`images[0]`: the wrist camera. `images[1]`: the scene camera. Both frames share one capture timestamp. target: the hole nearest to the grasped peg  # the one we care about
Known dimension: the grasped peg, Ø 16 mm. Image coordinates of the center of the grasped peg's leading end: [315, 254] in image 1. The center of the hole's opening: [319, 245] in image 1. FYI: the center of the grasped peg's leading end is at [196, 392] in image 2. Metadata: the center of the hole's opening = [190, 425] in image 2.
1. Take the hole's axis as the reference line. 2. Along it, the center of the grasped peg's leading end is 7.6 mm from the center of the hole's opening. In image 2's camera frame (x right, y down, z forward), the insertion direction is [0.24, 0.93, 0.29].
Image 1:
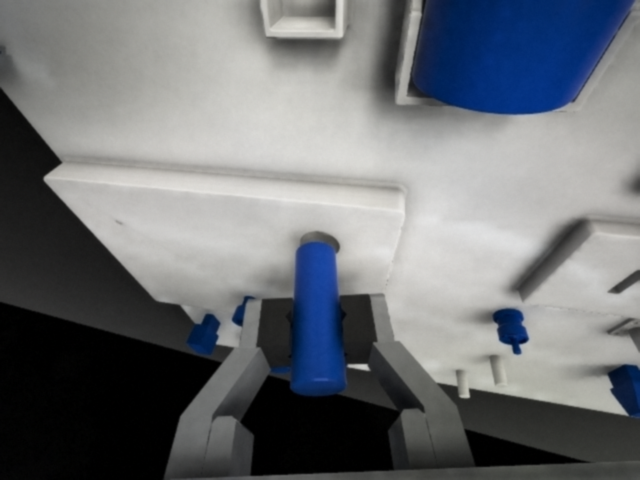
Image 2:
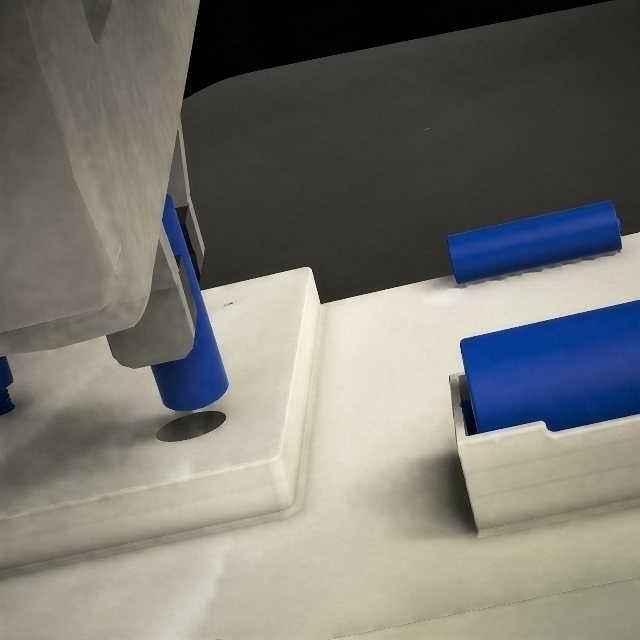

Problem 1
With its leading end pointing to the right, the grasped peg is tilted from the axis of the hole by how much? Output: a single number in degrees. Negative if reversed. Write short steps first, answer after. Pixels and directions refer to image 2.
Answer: Leading end at [196, 392]
10 mm back along its center line: [184, 356]
If it were straight, that would be at [184, 353]
The difference has a component of 1.2 px to the left
At about 4.36 px/mm, that's 1.2 / 4.36 = 0.3 mm
Its tail end leans asin(0.3 / 10) = 2° that way, so its leading end points to the right
Final answer: +2

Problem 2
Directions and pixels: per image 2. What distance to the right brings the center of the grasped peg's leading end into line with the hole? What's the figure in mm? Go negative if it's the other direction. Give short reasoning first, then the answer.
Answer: Leading end at [196, 392], hole at [190, 425]
Gap along the axis ≈ 7.6 mm
Pushed straight in, it lands at [204, 422]
Its miss has a component of 14.1 px to the right
Scale that way ≈ 4.29 px/mm
Offset = 14.1 / 4.29 = 3.3 mm
Final answer: -3.3

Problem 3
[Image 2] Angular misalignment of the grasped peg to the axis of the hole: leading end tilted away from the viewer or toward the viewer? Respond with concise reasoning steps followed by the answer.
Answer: Leading end at [196, 392]
10 mm back along its center line: [184, 356]
If it were straight, that would be at [184, 353]
The difference has a component of 2.5 px toward the viewer
At about 1.25 px/mm, that's 2.5 / 1.25 = 2.0 mm
Its tail end leans asin(2.0 / 10) = 12° that way, so its leading end points away from the viewer
Final answer: away
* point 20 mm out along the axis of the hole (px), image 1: [310, 285]
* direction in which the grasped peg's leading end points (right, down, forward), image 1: [-0.03, -0.74, 0.67]
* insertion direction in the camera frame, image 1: [0.17, -0.74, 0.65]
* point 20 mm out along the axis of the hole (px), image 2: [167, 346]
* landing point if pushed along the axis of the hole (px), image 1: [318, 240]
